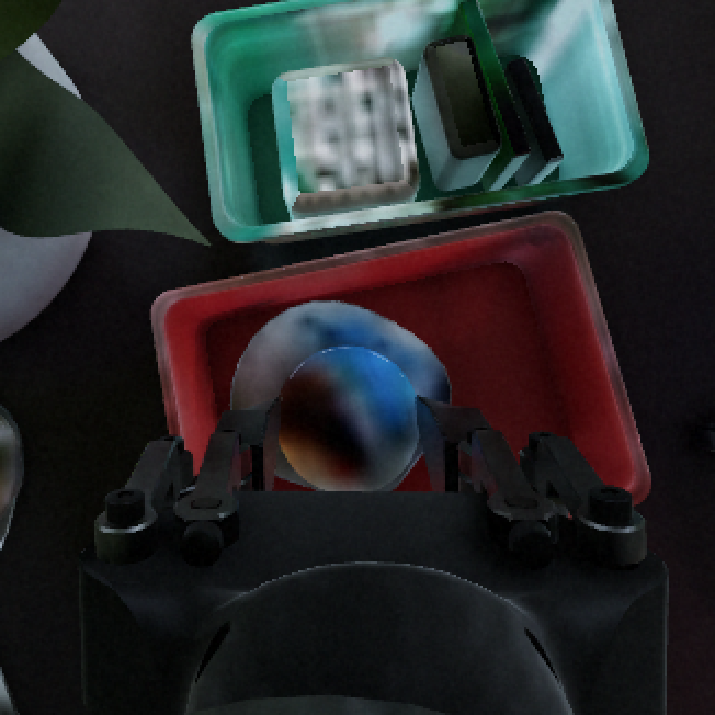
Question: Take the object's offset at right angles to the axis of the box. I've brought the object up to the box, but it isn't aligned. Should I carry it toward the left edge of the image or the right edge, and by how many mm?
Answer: The right edge, 16.0 mm

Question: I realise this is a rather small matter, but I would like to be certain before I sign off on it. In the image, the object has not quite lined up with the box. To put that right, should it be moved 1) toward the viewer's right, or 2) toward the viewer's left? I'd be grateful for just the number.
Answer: 1
